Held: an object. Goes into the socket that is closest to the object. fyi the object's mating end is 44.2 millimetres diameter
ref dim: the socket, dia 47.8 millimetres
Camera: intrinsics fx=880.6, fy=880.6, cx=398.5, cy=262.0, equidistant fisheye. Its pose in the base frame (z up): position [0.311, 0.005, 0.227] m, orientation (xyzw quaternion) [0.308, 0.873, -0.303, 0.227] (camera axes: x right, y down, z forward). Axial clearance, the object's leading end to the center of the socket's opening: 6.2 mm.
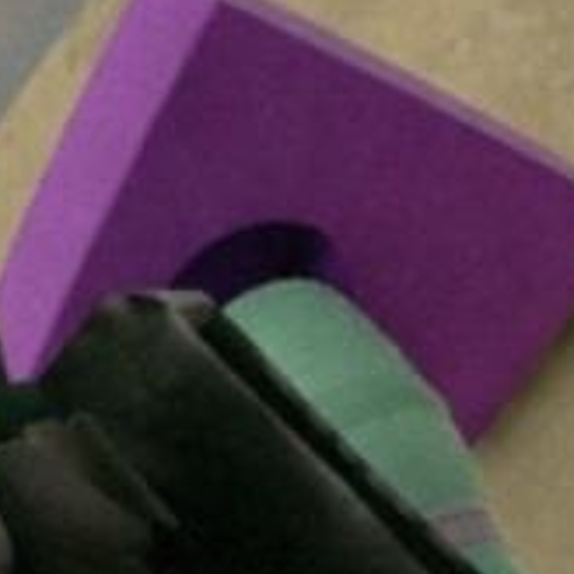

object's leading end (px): (264, 333)
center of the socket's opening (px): (257, 315)
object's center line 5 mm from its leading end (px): (273, 350)
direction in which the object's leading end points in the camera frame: [-0.49, -0.65, 0.59]
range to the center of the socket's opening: 19.5 cm
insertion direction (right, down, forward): [-0.49, -0.53, 0.69]
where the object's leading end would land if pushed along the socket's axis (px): (253, 317)
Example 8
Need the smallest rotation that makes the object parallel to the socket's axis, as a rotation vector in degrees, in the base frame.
[7, 1, 5]
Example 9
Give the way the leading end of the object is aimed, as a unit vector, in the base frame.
[0.03, -0.99, 0.12]
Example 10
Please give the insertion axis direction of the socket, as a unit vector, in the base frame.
[0.13, -0.99, 0.00]
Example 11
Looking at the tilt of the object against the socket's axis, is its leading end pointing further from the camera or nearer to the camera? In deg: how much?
nearer, 8°
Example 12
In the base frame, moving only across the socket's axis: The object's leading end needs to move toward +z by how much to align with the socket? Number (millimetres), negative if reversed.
0
